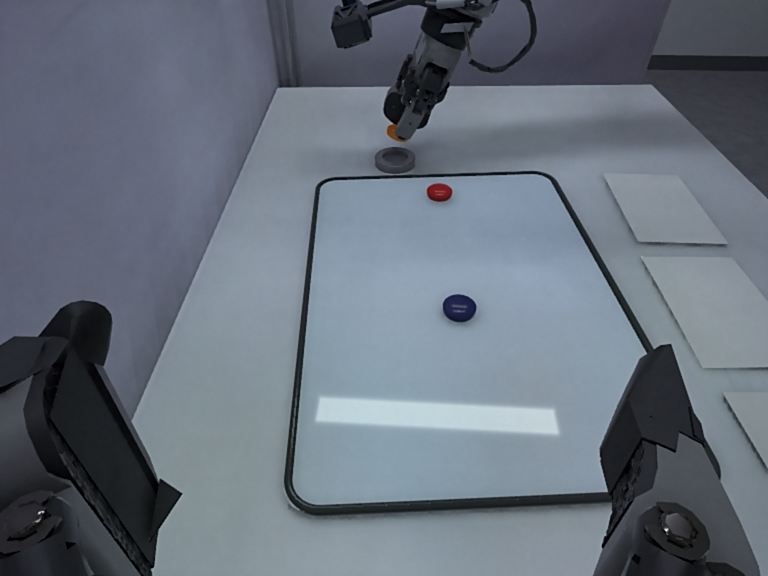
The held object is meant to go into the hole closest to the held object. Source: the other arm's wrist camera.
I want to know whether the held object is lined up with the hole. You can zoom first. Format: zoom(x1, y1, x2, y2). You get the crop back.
zoom(340, 100, 440, 200)
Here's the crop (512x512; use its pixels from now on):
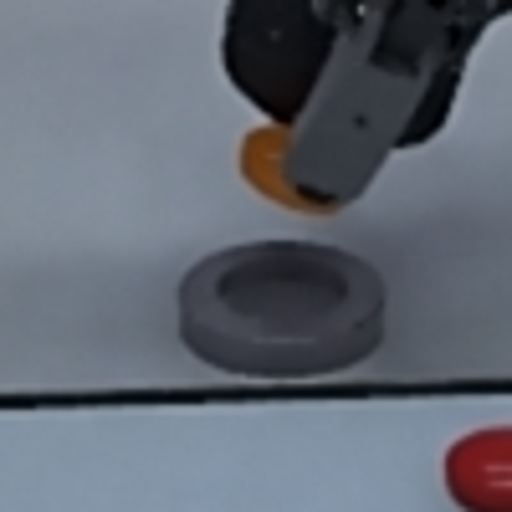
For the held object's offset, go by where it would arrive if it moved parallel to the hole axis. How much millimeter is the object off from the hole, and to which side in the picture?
2.3 mm to the right
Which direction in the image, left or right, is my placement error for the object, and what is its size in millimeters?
Right, 2.3 mm
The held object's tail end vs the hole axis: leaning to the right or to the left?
right
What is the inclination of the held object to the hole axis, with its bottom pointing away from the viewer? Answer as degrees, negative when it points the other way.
-1
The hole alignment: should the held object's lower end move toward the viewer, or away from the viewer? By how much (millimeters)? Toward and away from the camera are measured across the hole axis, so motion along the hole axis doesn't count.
Hard to tell from this view: probably between 2.0 mm toward and 10.0 mm away. I'd look again from closer, or from another side.
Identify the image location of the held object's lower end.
[292, 183]
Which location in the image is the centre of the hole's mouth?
[282, 288]
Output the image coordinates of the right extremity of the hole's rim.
[348, 288]
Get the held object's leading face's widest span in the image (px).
119 px
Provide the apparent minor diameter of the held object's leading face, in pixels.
48 px
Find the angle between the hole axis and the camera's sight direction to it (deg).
62°
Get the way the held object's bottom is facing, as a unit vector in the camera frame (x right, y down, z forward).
[-0.33, 0.70, 0.63]
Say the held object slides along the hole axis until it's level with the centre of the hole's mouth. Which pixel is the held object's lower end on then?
[291, 288]
